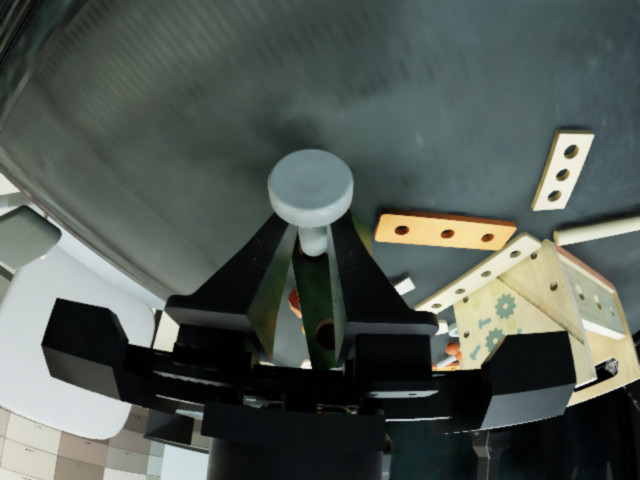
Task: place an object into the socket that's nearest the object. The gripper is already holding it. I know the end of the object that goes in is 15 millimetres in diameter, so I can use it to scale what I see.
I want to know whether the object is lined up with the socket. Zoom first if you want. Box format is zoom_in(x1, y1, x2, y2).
zoom_in(250, 150, 380, 280)
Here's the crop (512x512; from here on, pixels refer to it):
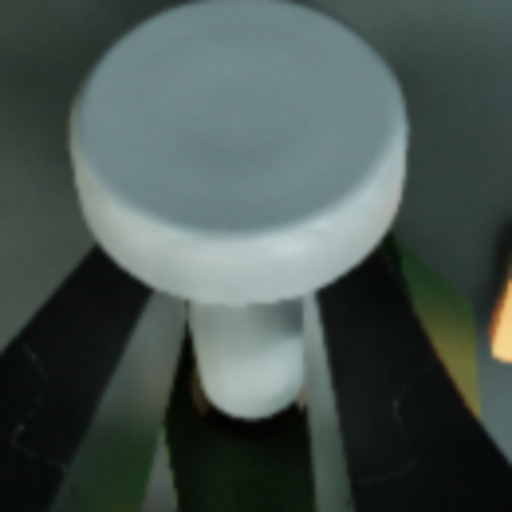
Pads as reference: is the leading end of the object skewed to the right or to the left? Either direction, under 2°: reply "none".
none
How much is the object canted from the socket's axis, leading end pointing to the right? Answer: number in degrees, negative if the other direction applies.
0.0
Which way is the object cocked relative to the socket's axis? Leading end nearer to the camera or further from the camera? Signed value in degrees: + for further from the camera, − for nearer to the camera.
-7.0
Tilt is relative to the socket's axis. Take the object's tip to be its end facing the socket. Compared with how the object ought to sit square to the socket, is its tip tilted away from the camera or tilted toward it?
Toward it
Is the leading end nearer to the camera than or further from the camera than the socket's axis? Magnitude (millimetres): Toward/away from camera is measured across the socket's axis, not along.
0 mm
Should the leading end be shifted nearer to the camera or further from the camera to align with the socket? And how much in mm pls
0 mm
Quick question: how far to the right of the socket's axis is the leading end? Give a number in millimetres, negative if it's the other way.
0
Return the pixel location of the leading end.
(252, 372)
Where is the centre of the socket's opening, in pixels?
(250, 381)
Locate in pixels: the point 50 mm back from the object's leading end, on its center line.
(238, 134)
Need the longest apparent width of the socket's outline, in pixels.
118 px
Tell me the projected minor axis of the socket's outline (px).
110 px
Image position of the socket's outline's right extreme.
(309, 377)
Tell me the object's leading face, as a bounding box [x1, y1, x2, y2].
[200, 327, 304, 420]
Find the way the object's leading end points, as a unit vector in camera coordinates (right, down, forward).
[0.01, 0.48, 0.88]
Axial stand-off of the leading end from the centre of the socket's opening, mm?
3 mm
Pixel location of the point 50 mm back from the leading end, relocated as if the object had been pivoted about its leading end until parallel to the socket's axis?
(241, 186)
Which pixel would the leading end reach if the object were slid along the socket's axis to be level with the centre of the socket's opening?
(252, 379)
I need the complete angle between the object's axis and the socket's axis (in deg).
7.0°
